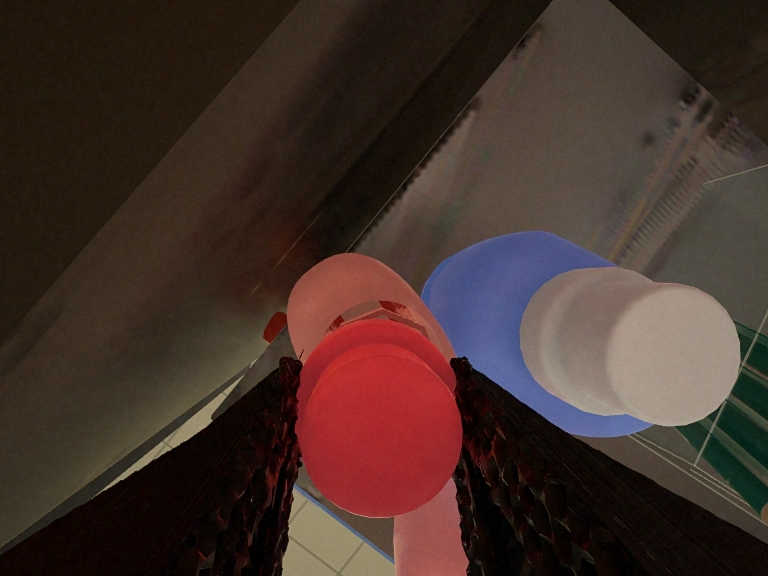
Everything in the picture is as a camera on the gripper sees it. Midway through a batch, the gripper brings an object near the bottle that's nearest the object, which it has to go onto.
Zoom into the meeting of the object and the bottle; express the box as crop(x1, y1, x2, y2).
crop(230, 250, 530, 550)
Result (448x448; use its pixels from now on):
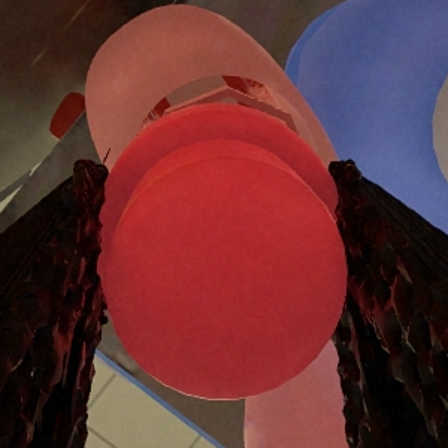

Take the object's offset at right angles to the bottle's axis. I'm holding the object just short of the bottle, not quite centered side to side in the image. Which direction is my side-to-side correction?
Rightward.

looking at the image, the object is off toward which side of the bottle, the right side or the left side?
the left side

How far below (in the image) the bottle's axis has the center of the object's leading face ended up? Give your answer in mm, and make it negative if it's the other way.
4.7

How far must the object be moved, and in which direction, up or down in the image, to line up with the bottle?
4.7 mm up

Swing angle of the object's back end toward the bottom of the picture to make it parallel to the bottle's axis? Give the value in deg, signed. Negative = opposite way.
1

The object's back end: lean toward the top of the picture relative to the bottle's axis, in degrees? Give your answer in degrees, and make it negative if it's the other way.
1

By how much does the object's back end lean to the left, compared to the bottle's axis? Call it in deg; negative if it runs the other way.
0

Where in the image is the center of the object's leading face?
[217, 218]

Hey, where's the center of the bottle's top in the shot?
[226, 177]

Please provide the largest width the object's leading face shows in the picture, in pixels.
233

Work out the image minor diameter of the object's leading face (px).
227

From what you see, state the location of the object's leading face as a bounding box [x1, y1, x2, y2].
[101, 103, 330, 333]

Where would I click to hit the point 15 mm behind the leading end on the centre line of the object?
[222, 248]

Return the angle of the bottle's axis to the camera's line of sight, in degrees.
12

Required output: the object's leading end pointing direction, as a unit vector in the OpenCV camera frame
[-0.07, 0.01, 1.00]

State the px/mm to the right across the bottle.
5.8

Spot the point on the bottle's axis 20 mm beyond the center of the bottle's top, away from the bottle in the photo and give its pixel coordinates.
[236, 207]

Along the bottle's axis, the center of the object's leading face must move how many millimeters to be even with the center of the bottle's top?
Unclear from nearly end-on: about 4 to 16 mm. A look from the side would settle it.

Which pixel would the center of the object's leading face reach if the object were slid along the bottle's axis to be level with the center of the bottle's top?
[214, 204]
